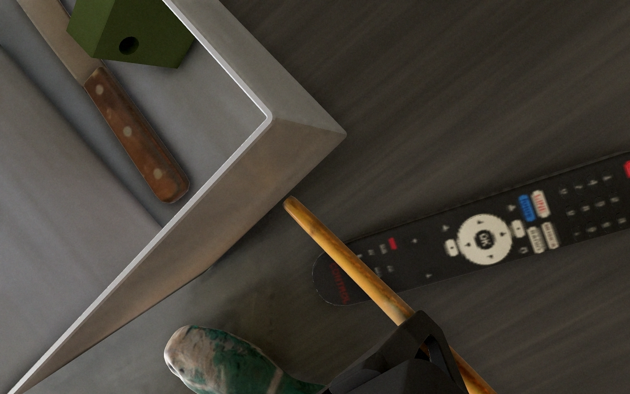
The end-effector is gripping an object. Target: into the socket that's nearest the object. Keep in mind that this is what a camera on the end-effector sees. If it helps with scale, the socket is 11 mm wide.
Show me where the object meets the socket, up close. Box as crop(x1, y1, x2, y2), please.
crop(60, 10, 380, 330)
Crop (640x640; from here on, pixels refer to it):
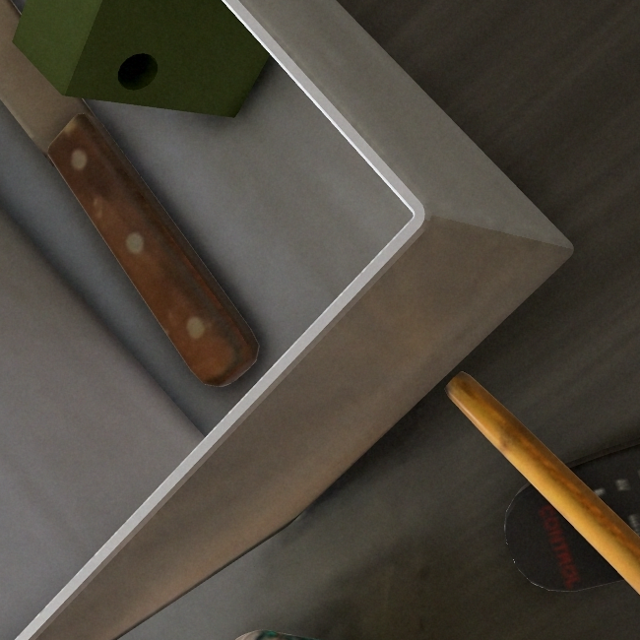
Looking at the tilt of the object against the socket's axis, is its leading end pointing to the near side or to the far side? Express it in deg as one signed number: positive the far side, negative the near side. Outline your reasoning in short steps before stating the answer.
Leading end at (453, 380)
50 mm back along its center line: (597, 523)
If it were straight, that would be at (594, 527)
The difference has a component of 0.5 px to the far side
At about 0.68 px/mm, that's 0.5 / 0.68 = 0.7 mm
Its back end leans asin(0.7 / 50) = 1° that way, so its leading end points to the near side
=> -1
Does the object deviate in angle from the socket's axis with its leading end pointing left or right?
Left
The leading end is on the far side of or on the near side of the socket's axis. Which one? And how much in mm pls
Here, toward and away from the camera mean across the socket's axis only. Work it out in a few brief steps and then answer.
Leading end at (453, 380), socket at (138, 72)
Gap along the axis ≈ 115.7 mm
Pushed straight in, it lands at (153, 66)
Its miss has a component of 5.6 px to the far side
Scale that way ≈ 2.99 px/mm
Offset = 5.6 / 2.99 = 1.9 mm
=> 1.9 mm to the far side
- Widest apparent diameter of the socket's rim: 43 px
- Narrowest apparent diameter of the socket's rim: 33 px
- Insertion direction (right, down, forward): [-0.69, -0.72, 0.08]
